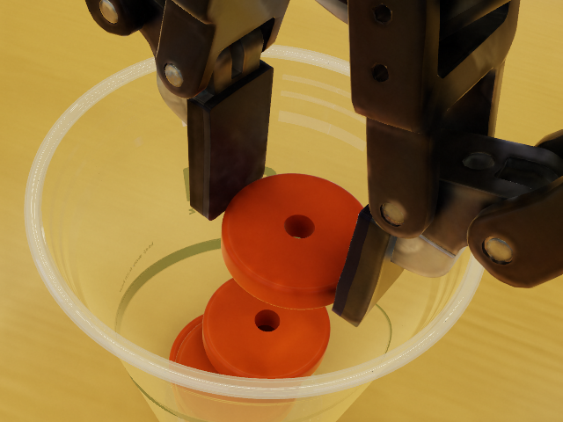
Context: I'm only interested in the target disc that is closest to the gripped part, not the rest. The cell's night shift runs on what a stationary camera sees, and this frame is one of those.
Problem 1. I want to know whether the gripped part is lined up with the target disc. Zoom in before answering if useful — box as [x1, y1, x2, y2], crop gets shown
[170, 132, 460, 422]
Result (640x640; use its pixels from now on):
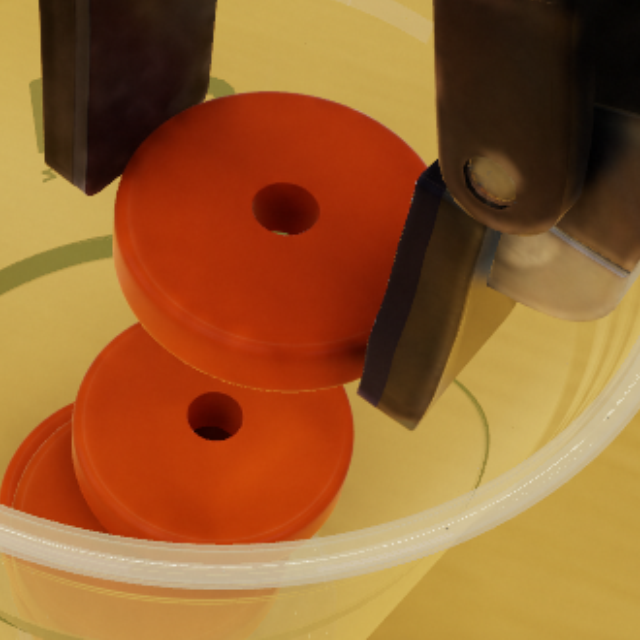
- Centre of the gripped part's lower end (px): (276, 257)
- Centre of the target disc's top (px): (215, 415)
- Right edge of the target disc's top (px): (354, 436)
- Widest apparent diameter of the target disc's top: 280 px
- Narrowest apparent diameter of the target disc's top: 242 px
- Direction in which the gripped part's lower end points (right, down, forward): [-0.09, 0.65, 0.76]
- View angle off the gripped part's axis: 38°
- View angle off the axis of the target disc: 31°
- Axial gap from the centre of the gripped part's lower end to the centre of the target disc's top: 34.9 mm
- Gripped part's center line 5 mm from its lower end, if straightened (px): (281, 231)
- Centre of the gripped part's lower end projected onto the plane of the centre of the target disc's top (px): (250, 414)

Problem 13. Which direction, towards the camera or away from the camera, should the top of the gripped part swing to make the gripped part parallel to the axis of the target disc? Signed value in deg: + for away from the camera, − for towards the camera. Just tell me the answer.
0
